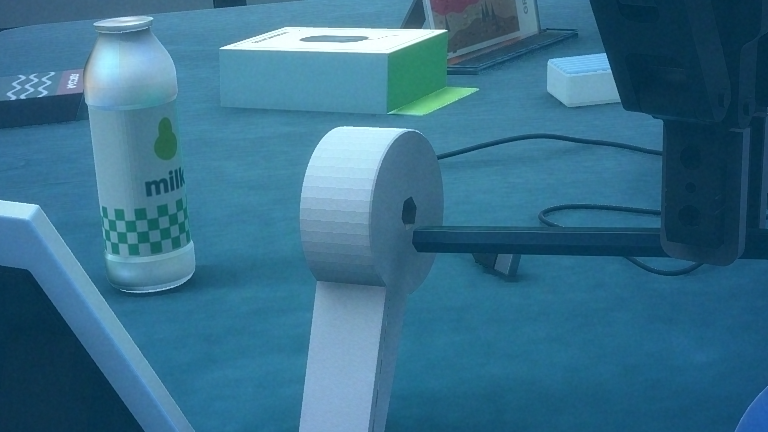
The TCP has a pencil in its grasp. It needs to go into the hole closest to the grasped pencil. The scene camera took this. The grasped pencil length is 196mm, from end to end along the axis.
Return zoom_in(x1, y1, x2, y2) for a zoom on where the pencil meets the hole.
zoom_in(340, 120, 530, 310)
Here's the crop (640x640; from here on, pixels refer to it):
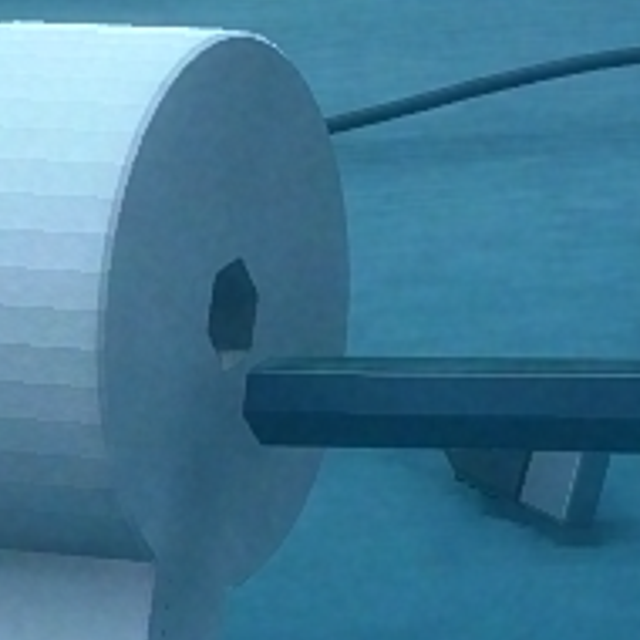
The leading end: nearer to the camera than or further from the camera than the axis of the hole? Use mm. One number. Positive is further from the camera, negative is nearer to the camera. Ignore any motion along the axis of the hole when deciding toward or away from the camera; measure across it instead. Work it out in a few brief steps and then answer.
Leading end at x=265, y=400, hole at x=232, y=313
Gap along the axis ≈ 5.2 mm
Pushed straight in, it lands at x=214, y=396
Its miss has a component of 13.1 px nearer to the camera
Scale that way ≈ 4.75 px/mm
Offset = 13.1 / 4.75 = 2.8 mm
So: -2.8
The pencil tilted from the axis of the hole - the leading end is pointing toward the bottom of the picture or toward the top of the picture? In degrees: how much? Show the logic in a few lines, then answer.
Leading end at x=265, y=400
30 mm back along its center line: x=550, y=404
If it were straight, that would be at x=568, y=423
The difference has a component of 17.2 px toward the top of the picture
At about 11.29 px/mm, that's 17.2 / 11.29 = 1.5 mm
Its back end leans asin(1.5 / 30) = 3° that way, so its leading end points toward the bottom of the picture
So: down, 3°
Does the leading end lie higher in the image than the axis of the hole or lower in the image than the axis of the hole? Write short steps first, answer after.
Leading end at x=265, y=400, hole at x=232, y=313
Gap along the axis ≈ 5.2 mm
Pushed straight in, it lands at x=214, y=396
Its miss has a component of 84.5 px toward the bottom of the picture
Scale that way ≈ 10.84 px/mm
Offset = 84.5 / 10.84 = 7.8 mm
So: lower
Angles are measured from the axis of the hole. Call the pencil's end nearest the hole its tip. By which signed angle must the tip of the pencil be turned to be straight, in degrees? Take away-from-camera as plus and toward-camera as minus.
-7°
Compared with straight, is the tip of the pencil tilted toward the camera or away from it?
The tip is tilted 7° away from the camera.
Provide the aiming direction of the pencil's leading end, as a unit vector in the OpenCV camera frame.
[-0.83, 0.00, 0.56]
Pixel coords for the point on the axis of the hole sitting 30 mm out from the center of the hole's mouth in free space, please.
x=532, y=333
